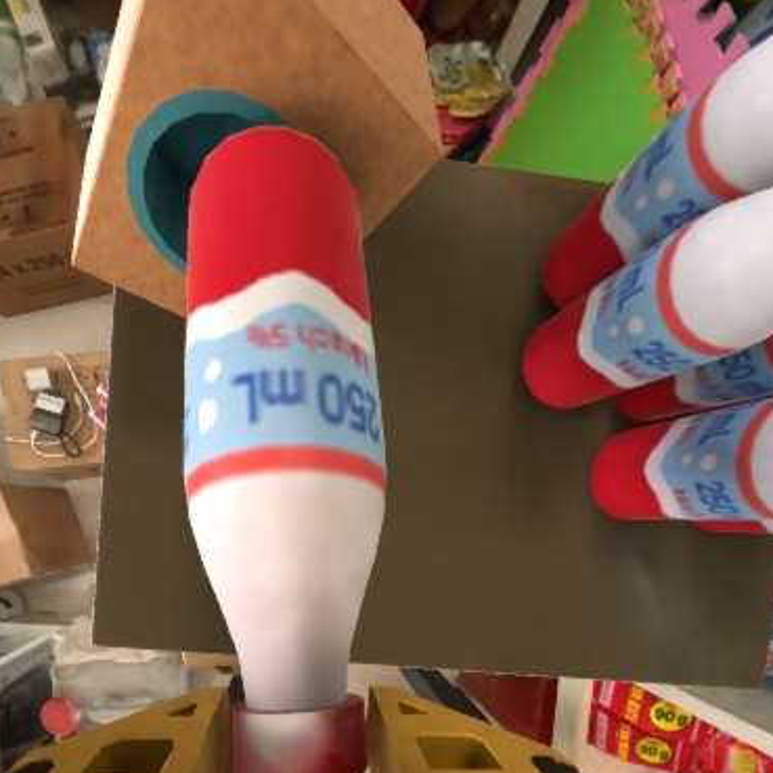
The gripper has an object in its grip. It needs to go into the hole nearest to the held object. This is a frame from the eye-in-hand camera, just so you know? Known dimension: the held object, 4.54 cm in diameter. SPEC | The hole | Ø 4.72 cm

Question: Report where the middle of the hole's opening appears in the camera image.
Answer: (230, 212)
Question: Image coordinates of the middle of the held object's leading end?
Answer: (275, 215)
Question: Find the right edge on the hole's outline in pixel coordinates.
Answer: (311, 220)
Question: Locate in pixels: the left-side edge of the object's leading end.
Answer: (193, 208)
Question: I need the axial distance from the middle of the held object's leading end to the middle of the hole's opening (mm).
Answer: 7.8 mm
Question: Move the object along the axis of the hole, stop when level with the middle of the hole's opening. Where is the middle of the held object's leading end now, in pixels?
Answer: (274, 194)
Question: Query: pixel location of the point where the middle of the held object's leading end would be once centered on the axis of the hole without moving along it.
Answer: (230, 232)
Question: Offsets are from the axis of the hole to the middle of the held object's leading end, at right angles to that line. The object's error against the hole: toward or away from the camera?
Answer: Toward
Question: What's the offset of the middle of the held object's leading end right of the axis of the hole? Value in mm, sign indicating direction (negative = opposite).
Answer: 12.6
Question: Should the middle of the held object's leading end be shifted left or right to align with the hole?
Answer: Left
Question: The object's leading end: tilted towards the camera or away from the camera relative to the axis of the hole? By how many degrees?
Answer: Towards, 1.0 degrees
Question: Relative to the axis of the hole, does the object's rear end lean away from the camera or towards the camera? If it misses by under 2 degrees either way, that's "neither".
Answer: neither
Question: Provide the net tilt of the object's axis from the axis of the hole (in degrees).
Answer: 1.3 degrees
